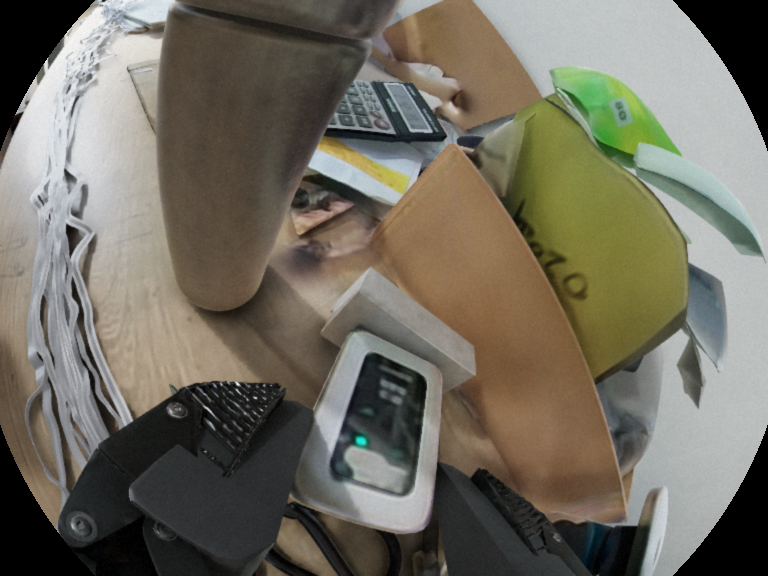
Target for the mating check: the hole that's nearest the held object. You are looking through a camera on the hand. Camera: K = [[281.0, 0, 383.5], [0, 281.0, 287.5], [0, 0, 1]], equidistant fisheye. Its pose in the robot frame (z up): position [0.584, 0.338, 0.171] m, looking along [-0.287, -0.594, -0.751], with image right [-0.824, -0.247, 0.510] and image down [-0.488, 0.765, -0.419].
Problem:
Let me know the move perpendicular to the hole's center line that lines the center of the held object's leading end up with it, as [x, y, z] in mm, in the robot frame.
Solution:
[-2.8, 2.1, -5.3]
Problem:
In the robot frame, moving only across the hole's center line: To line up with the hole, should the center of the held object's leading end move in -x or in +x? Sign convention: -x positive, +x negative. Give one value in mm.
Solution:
2.8
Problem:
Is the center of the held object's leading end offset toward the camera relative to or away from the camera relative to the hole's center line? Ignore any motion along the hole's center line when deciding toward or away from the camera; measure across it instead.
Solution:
toward
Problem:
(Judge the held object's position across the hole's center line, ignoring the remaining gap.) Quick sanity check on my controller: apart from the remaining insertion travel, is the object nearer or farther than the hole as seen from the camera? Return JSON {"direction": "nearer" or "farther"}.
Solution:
{"direction": "nearer"}
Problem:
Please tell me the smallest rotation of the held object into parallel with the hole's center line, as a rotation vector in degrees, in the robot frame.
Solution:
[0, 0, 0]
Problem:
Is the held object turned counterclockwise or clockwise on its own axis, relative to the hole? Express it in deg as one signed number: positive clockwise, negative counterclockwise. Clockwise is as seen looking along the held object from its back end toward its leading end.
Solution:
-11
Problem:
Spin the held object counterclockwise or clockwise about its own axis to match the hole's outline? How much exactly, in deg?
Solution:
clockwise, 11 degrees
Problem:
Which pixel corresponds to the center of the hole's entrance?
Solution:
(393, 359)
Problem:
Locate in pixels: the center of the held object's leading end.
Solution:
(395, 353)
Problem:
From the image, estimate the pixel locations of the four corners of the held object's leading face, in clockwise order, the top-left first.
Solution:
(361, 326), (437, 364), (424, 376), (352, 341)
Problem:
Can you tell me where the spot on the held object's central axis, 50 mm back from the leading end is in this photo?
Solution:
(377, 426)
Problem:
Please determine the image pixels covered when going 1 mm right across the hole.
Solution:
1.6
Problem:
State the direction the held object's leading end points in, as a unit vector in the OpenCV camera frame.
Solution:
[0.19, -0.53, 0.83]
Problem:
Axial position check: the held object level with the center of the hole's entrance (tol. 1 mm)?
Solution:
yes
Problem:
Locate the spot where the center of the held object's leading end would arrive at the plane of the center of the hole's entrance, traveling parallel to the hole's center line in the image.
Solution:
(395, 352)
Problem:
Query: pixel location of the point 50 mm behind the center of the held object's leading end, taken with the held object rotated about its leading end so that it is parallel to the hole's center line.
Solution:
(378, 426)
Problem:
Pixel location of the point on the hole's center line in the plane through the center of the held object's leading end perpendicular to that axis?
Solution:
(393, 360)
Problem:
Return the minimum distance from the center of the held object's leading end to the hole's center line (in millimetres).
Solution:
6.4 mm
